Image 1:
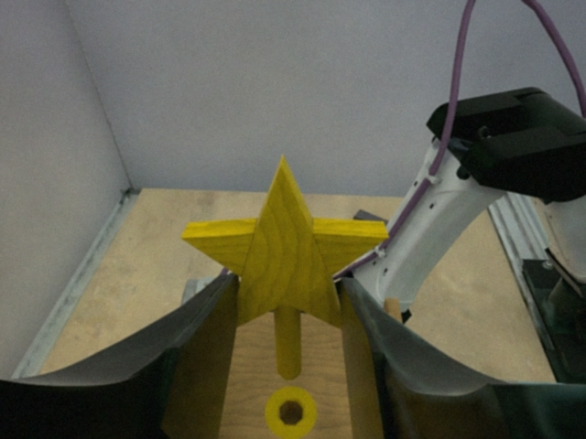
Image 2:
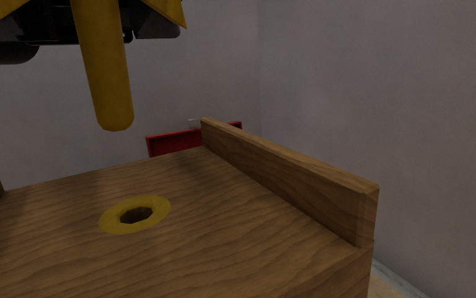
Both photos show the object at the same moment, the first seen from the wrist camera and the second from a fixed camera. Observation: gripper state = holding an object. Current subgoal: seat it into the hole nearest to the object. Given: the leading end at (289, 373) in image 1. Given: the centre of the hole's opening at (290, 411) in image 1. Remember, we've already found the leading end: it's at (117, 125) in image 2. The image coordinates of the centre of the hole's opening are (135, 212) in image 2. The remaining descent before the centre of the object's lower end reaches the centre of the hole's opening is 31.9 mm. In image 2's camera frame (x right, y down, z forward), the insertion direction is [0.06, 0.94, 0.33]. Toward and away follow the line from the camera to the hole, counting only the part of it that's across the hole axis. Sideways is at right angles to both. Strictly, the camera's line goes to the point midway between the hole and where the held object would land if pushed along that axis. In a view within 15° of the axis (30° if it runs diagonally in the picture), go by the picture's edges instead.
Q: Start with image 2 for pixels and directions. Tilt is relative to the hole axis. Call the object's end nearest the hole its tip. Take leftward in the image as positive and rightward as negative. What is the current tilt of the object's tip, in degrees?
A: 2°
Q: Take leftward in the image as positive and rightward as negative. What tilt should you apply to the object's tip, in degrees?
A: -2°
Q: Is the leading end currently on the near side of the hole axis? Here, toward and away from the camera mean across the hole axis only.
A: Yes
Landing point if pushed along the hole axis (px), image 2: (137, 216)
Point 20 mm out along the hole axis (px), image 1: (289, 392)
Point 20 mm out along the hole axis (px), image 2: (124, 159)
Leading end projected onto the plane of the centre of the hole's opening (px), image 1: (291, 405)
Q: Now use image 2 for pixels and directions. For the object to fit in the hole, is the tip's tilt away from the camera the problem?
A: Yes
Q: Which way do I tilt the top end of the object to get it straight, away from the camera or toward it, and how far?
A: Away from the camera, 15 degrees
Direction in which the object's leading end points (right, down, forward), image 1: [0.02, 0.89, 0.47]
